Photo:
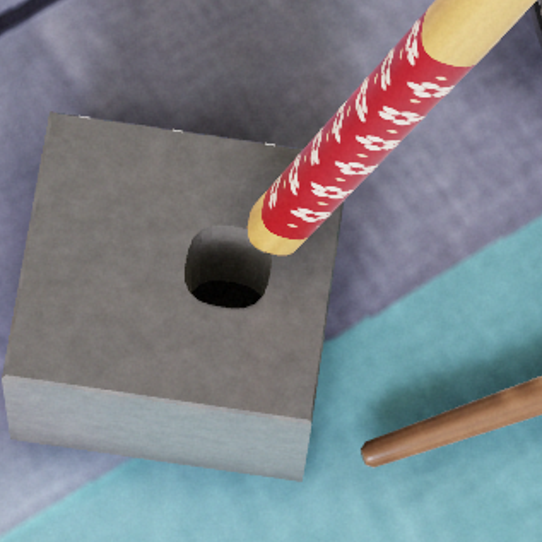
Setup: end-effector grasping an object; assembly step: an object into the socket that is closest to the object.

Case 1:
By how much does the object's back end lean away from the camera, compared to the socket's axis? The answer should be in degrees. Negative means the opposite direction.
-2
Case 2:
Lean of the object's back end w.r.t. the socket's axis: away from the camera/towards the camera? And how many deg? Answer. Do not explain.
Towards, 2°
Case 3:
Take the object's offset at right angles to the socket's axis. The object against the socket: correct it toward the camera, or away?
toward the camera
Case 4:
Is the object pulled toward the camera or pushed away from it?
pushed
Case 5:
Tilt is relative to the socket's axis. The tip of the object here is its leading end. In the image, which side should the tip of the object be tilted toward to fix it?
Right
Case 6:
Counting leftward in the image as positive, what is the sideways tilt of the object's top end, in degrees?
-12°
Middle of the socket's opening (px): (228, 266)
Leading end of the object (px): (273, 229)
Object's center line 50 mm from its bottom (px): (373, 121)
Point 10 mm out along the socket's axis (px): (229, 243)
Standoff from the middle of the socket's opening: 9 mm
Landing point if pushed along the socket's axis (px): (271, 249)
